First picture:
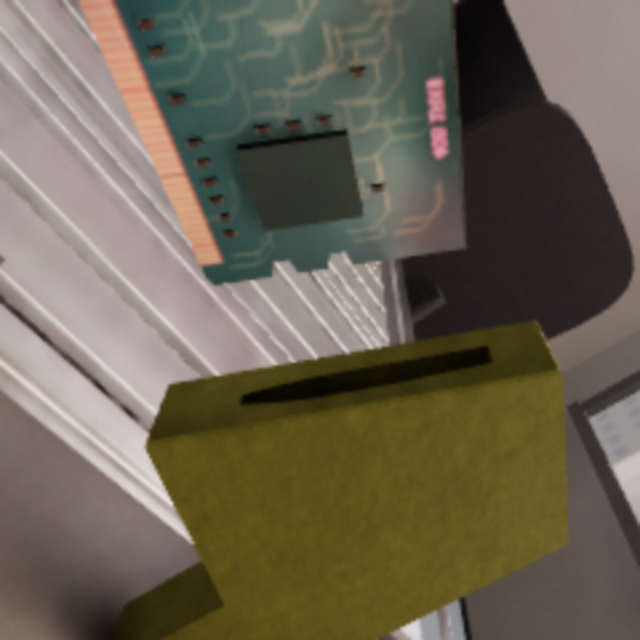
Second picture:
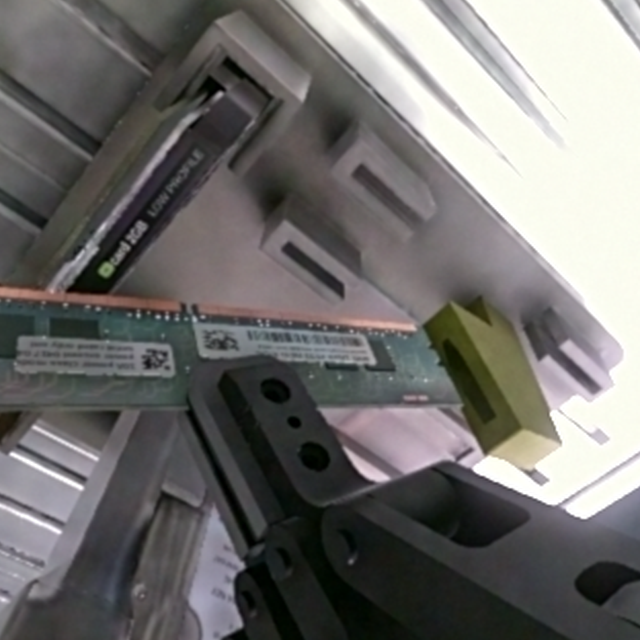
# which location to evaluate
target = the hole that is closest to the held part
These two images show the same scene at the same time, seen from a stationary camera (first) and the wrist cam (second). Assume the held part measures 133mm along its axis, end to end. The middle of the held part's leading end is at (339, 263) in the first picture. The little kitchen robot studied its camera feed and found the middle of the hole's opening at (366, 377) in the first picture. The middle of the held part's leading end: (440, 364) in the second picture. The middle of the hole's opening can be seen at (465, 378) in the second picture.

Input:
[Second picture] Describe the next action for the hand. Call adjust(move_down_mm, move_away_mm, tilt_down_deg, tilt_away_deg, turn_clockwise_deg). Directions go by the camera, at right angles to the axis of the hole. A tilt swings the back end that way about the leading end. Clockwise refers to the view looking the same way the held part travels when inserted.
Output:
adjust(0.7, 0.3, -17, -9, 0)
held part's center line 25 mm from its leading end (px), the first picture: (282, 35)
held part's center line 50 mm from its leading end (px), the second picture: (286, 357)
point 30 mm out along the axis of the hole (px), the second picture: (408, 351)
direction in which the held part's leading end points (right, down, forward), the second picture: [0.83, 0.07, 0.55]
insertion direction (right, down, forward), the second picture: [0.65, 0.31, 0.70]
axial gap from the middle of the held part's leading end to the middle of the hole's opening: 15.1 mm
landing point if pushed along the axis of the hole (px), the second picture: (467, 377)
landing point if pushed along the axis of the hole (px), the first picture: (365, 375)
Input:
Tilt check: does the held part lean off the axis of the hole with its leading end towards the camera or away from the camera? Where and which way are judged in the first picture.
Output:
away
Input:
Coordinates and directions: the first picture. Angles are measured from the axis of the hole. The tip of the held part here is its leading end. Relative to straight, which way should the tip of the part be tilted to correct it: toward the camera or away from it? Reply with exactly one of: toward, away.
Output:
toward
